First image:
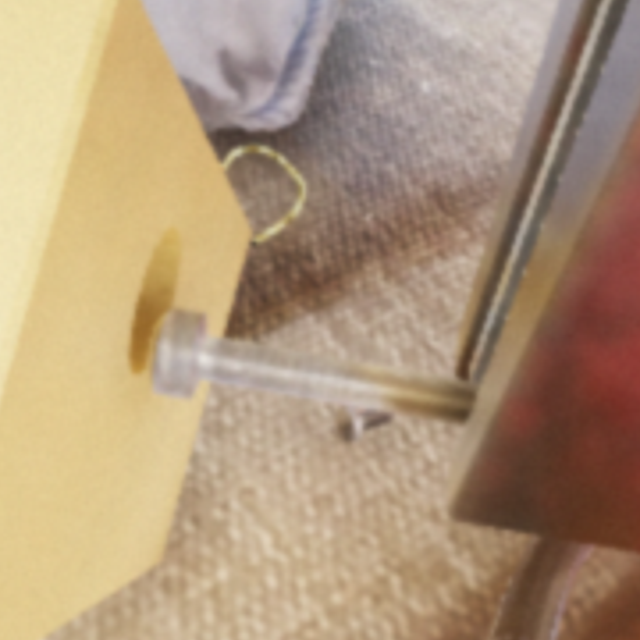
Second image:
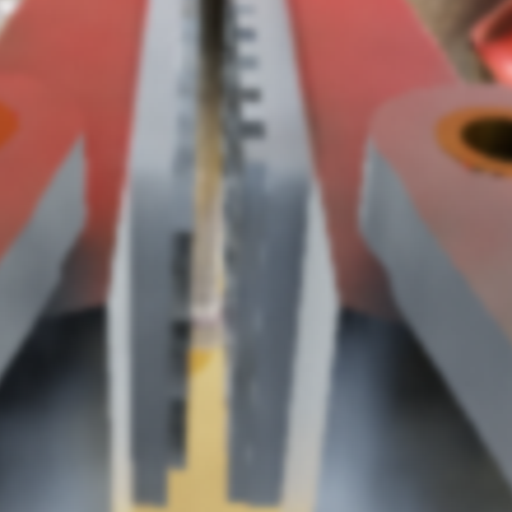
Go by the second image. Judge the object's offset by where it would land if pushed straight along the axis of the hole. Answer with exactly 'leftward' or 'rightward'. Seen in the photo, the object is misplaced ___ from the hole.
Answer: rightward

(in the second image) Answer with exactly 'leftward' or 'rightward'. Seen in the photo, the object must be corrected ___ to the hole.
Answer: leftward

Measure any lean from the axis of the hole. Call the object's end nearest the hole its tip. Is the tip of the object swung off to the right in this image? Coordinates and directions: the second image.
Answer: Yes.

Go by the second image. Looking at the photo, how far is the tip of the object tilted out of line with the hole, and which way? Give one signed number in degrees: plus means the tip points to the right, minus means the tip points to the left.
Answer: 6°
